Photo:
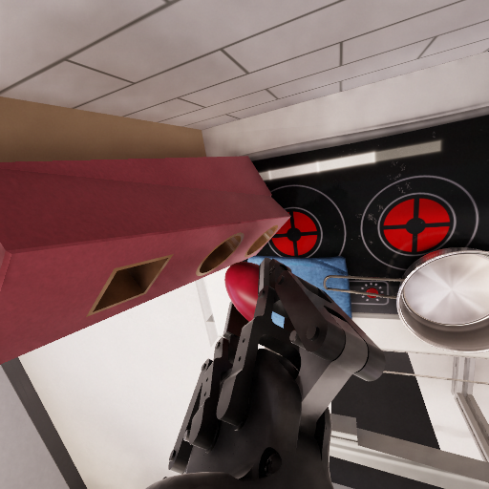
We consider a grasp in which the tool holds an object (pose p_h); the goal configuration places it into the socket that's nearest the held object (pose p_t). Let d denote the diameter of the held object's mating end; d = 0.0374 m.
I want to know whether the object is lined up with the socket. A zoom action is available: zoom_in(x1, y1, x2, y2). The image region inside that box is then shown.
zoom_in(170, 190, 290, 310)
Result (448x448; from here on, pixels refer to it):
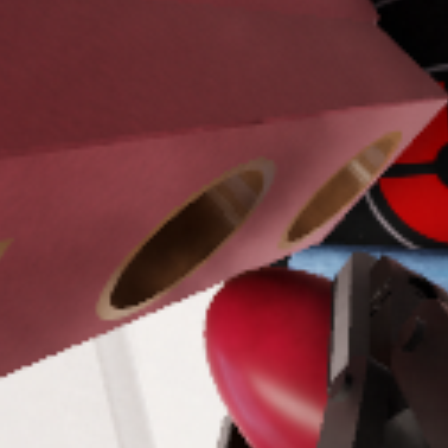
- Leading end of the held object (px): (218, 288)
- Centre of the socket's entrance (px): (189, 240)
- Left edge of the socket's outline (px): (114, 308)
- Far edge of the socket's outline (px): (205, 258)
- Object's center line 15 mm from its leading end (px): (273, 337)
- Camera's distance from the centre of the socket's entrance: 17.9 cm
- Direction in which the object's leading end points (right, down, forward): [-0.75, -0.66, 0.08]
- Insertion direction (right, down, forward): [-0.67, -0.71, 0.23]
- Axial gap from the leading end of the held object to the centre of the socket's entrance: 8.2 mm
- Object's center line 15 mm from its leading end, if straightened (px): (267, 342)
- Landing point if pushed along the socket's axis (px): (192, 259)
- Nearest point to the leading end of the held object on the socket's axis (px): (217, 271)
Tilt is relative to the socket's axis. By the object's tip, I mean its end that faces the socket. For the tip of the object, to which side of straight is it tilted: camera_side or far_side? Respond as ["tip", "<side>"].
["tip", "camera_side"]
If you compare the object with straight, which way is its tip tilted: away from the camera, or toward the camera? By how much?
Toward the camera, 8 degrees
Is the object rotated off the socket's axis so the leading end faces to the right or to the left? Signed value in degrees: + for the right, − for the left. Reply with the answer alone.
-6
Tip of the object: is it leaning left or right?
Left.
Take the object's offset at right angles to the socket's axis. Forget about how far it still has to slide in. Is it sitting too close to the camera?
No
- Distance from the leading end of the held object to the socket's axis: 12.4 mm
